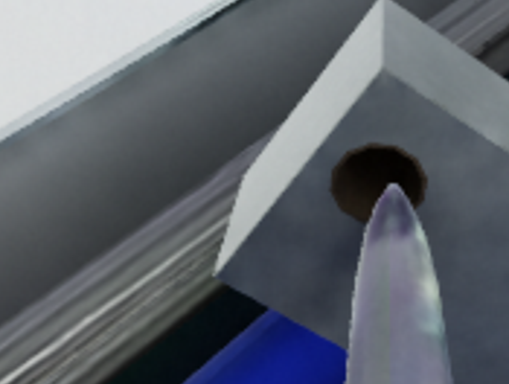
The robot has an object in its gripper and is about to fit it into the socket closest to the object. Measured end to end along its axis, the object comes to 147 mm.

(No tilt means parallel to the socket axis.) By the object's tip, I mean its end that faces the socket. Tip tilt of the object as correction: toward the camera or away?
As correction, the tip should be tilted 3° away from the camera.

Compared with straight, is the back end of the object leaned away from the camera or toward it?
Away from the camera

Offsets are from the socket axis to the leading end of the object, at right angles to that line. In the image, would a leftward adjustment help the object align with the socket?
Yes

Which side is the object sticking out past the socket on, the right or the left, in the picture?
right

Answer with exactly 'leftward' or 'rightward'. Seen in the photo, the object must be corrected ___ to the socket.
leftward

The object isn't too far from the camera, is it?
No, it isn't.

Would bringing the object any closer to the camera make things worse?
Yes
